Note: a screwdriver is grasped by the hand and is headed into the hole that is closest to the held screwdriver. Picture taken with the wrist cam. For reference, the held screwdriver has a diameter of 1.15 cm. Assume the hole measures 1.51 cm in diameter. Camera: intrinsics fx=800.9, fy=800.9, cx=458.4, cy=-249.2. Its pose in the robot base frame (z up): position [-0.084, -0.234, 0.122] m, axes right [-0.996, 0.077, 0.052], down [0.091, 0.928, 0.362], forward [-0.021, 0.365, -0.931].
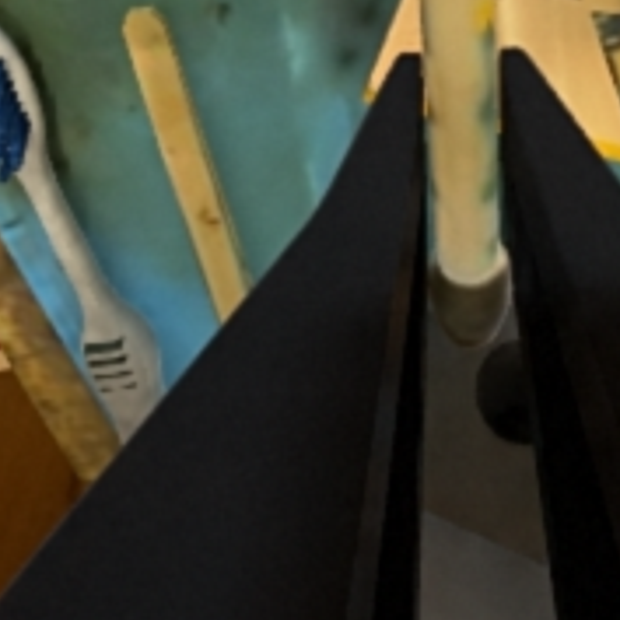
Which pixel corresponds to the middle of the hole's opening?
[522, 389]
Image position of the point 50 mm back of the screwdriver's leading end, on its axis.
[458, 50]
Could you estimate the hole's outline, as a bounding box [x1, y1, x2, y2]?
[474, 339, 569, 444]
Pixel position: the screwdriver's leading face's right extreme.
[505, 313]
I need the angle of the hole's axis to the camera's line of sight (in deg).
30°
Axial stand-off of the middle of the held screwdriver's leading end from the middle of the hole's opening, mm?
28 mm
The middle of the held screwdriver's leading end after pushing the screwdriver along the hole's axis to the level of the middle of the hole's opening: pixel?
[477, 437]
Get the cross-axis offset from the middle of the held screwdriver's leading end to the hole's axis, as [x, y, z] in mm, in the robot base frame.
[-7.7, 0.3, -6.1]
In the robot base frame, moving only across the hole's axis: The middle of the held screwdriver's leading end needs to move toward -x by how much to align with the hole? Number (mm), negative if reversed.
8
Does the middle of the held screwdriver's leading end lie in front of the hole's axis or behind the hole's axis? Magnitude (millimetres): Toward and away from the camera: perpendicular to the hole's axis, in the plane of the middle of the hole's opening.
in front, 7 mm
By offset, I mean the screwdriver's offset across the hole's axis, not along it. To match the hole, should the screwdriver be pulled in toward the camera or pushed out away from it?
Pushed out
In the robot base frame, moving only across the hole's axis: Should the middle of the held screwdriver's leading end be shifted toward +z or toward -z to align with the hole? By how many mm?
-z, 6 mm
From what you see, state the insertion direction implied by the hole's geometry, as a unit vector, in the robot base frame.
[0.04, 1.00, 0.00]
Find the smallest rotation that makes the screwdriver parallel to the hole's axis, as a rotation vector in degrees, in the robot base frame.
[4, 0, 0]
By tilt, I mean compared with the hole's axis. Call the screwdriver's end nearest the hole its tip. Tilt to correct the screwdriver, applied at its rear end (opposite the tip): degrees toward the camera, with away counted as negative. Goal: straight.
-4°
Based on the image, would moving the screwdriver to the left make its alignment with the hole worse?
Yes
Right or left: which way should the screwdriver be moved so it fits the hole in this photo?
right
